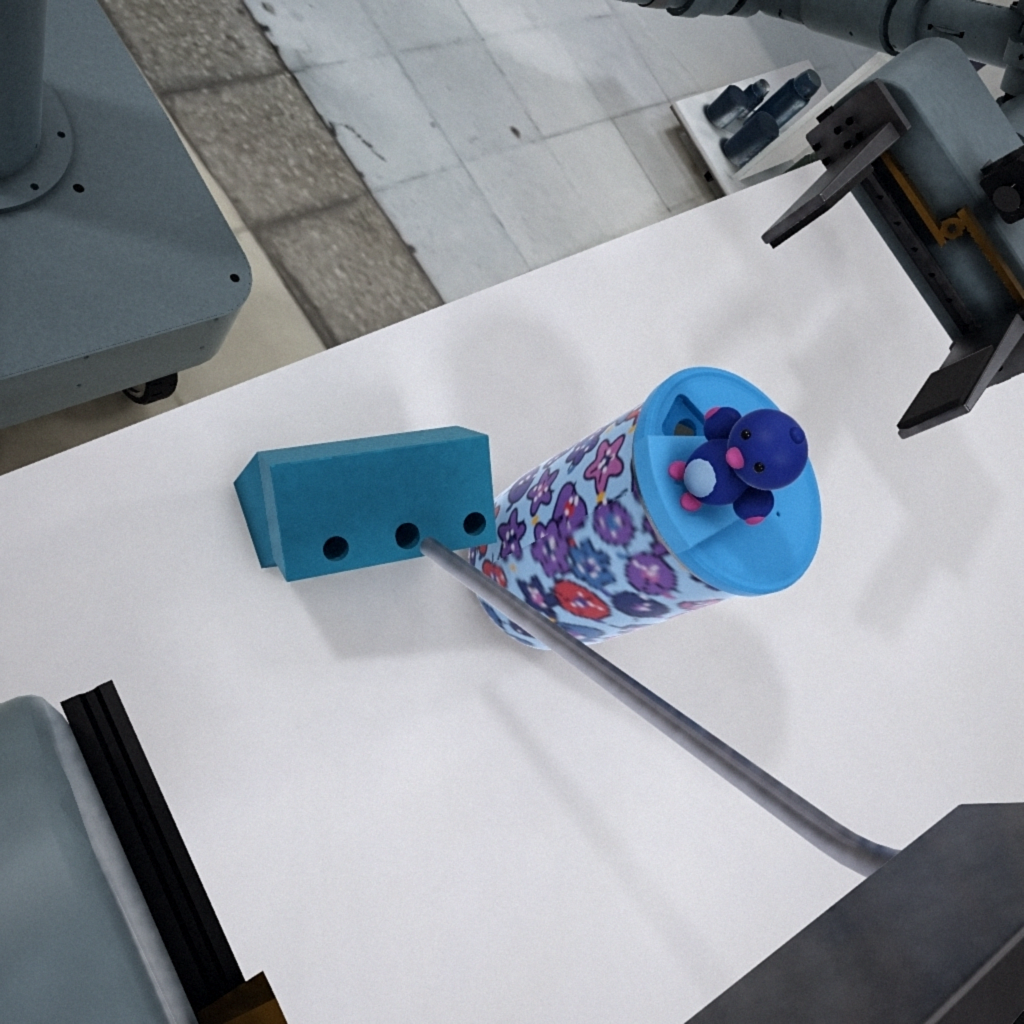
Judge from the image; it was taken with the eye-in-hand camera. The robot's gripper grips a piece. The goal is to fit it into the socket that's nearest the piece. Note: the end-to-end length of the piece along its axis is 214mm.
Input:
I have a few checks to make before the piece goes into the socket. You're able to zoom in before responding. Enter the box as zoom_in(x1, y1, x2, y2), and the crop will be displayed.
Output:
zoom_in(360, 470, 480, 590)
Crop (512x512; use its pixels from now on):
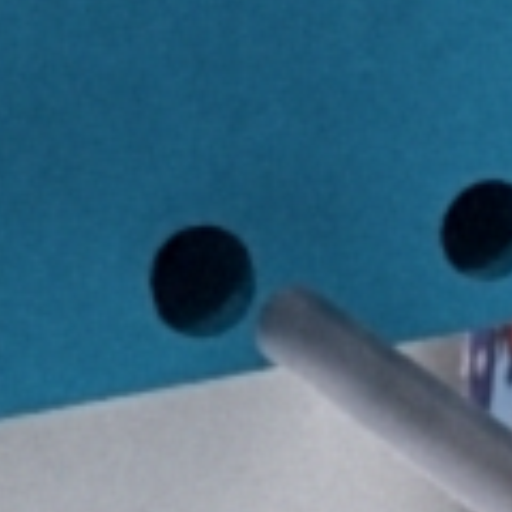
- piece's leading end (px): (289, 322)
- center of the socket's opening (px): (203, 281)
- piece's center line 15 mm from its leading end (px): (394, 392)
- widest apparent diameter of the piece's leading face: 82 px
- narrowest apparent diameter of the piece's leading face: 66 px
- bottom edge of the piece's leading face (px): (287, 361)
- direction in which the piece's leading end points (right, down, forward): [-0.57, -0.29, 0.77]
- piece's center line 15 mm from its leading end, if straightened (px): (355, 372)
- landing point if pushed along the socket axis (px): (193, 250)

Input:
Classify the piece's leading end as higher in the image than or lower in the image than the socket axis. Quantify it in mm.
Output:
2.6 mm higher

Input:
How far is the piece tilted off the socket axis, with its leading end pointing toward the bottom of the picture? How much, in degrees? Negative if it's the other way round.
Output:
-7.1

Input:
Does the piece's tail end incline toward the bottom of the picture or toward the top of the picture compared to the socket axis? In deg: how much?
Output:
7.1° down

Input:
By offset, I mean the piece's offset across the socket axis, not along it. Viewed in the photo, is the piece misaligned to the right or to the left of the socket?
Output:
Left

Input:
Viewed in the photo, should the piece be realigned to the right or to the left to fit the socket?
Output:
Right
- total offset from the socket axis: 2.7 mm
